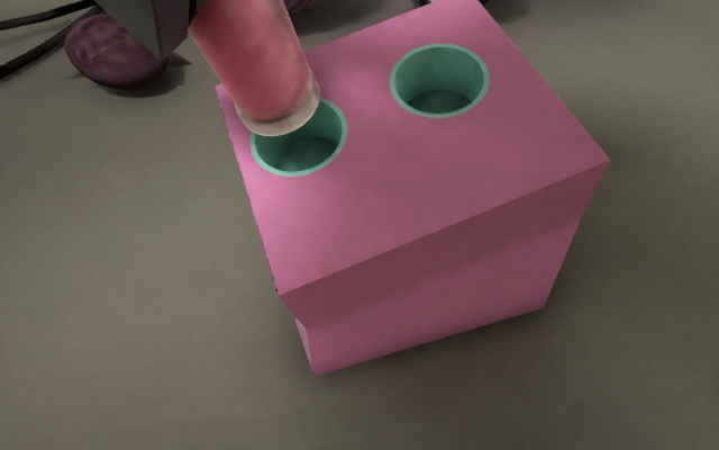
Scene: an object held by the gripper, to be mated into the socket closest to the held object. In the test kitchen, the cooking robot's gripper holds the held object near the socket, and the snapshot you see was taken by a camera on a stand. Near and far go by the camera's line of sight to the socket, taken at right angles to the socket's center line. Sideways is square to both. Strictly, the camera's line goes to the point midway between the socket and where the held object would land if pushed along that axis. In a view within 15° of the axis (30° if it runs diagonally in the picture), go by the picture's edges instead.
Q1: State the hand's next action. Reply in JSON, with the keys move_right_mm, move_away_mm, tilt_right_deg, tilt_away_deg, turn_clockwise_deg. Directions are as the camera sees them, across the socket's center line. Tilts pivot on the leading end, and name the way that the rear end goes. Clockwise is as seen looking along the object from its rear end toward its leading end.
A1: {"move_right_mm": 1.2, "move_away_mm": -6.0, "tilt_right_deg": 4, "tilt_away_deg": 0, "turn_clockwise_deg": 0}
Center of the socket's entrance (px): [298, 133]
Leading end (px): [280, 103]
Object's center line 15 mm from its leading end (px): [256, 57]
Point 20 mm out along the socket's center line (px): [274, 74]
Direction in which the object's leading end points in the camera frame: [0.21, 0.45, 0.87]
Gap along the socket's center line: 6.0 mm
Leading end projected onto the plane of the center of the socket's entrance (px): [287, 119]
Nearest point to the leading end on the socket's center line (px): [291, 118]
